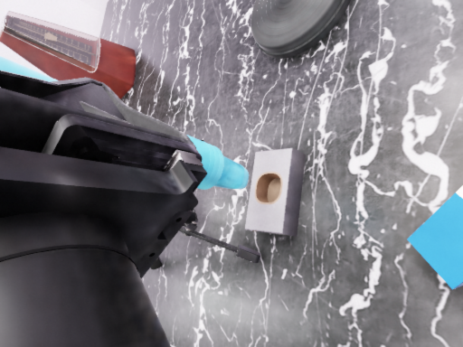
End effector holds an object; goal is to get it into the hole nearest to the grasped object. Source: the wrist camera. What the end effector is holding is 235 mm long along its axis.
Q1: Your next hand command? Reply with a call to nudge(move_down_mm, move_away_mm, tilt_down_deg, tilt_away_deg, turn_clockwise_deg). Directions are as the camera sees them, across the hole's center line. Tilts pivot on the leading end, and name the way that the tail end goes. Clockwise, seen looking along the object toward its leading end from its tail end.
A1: nudge(-0.2, 0.2, 0, 1, 0)
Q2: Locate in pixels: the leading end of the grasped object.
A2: [242, 179]
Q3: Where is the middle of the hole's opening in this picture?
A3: [268, 187]
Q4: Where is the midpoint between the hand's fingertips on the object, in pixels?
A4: [62, 109]
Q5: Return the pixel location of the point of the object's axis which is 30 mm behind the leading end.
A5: [214, 170]
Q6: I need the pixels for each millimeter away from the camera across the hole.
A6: 0.9
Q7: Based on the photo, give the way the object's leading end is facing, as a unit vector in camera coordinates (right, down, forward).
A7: [0.69, 0.24, 0.69]
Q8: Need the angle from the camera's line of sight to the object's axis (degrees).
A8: 44 deg
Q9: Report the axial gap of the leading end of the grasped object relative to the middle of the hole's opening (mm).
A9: 33.3 mm
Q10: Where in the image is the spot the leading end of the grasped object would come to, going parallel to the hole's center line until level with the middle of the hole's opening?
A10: [268, 188]
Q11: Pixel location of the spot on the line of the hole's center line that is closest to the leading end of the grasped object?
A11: [242, 179]
